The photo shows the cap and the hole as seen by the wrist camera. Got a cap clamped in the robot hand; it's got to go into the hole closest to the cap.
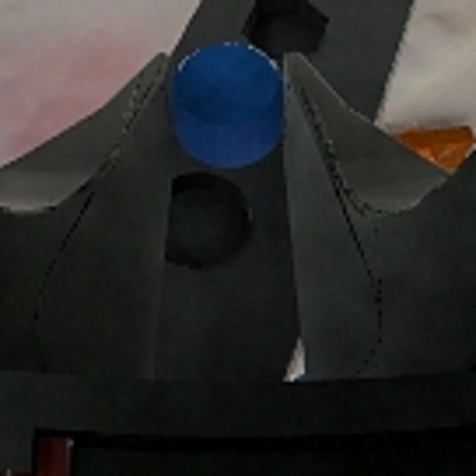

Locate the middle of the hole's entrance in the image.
(197, 218)
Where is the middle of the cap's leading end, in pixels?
(229, 120)
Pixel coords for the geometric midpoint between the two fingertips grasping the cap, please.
(226, 45)
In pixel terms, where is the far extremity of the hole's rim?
(192, 172)
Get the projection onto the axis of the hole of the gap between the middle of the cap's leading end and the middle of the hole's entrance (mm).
27.2 mm
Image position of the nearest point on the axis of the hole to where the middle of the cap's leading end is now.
(186, 155)
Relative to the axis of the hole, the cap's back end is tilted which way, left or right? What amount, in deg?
Right, 0.2°
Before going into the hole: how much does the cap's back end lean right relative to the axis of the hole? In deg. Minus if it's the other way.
+0.2
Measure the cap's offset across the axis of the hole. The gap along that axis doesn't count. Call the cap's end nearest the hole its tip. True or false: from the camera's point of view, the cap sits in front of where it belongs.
False
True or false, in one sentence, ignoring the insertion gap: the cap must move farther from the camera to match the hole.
False, it must not move farther from the camera.
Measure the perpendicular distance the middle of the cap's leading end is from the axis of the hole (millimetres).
11.4 mm
